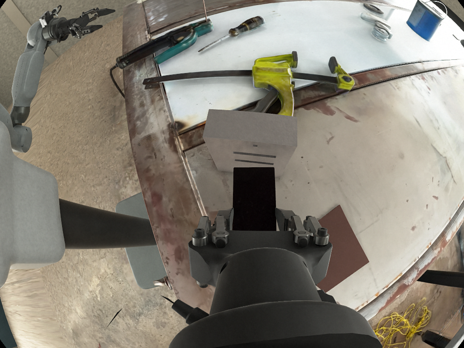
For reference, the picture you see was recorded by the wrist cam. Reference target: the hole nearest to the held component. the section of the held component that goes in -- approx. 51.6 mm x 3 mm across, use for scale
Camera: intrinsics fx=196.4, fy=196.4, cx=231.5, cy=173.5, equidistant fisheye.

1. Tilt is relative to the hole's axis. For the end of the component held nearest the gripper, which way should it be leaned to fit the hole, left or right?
left
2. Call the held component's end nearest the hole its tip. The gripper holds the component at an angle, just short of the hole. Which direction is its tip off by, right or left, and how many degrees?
Left, 7 degrees
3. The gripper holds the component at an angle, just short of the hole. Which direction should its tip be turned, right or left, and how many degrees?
Right, 7 degrees
